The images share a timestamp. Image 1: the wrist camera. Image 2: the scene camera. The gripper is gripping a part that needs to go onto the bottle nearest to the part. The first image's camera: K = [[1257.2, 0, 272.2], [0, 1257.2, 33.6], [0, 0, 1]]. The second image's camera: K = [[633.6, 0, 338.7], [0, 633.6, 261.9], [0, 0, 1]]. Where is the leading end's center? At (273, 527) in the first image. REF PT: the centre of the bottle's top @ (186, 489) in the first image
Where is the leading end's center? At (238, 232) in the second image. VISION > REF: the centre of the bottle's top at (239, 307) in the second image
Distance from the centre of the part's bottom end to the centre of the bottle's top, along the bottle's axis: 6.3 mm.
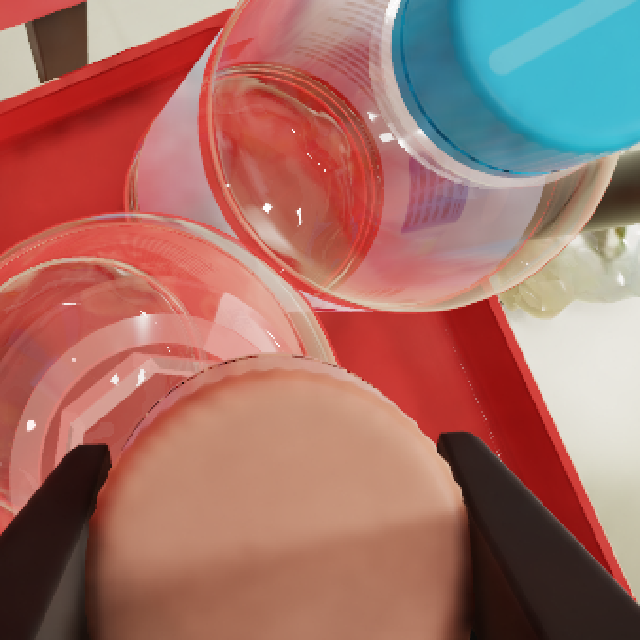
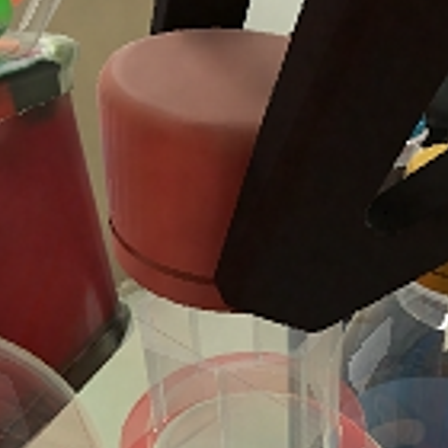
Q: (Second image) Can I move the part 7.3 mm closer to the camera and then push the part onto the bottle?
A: No. Tilt the part's rear end 4° left and 9° farther from the camera, pivoting on its leading end. Then make that move, and guide it straight on.
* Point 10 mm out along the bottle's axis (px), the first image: (202, 504)
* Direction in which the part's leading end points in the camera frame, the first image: [-0.03, 0.20, 0.98]
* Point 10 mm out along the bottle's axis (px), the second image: (234, 230)
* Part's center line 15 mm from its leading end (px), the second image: (242, 119)
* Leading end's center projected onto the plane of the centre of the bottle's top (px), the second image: (240, 276)
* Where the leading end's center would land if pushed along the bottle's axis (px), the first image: (260, 516)
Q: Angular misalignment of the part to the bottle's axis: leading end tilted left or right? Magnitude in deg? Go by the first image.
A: 10° right
